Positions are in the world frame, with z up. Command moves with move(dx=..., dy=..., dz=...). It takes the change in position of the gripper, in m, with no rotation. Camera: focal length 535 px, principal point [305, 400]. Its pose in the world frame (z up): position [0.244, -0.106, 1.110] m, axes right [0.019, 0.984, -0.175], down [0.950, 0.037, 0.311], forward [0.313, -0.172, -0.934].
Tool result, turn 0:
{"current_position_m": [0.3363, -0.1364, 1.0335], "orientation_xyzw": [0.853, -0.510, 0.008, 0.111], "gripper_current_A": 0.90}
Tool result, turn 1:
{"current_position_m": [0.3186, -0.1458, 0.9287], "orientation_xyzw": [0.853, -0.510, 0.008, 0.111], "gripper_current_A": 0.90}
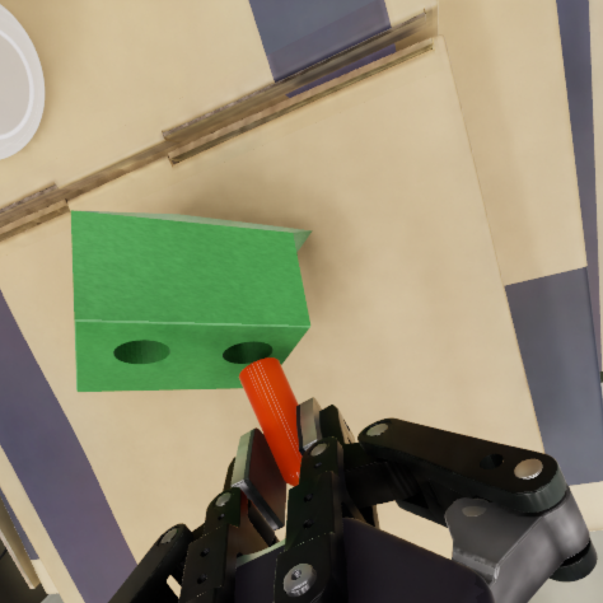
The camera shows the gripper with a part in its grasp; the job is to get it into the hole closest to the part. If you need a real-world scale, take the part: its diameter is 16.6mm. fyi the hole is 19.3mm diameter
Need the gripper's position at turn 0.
[0.3363, -0.1364, 1.0335]
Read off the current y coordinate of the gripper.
-0.1458
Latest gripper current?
0.90 A
